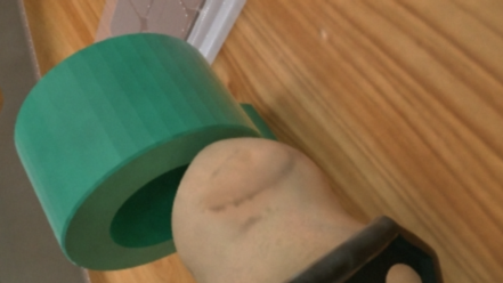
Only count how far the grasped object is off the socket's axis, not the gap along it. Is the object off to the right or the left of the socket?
It's off to the right.
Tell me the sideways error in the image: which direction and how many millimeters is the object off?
Right, 13 mm
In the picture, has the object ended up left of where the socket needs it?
No
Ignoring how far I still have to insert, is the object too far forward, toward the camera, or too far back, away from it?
It's too far forward.
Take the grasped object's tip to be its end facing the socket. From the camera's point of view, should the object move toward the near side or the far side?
Toward the far side.
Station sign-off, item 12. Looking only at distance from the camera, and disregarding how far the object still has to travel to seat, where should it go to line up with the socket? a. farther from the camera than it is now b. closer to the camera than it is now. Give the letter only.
a
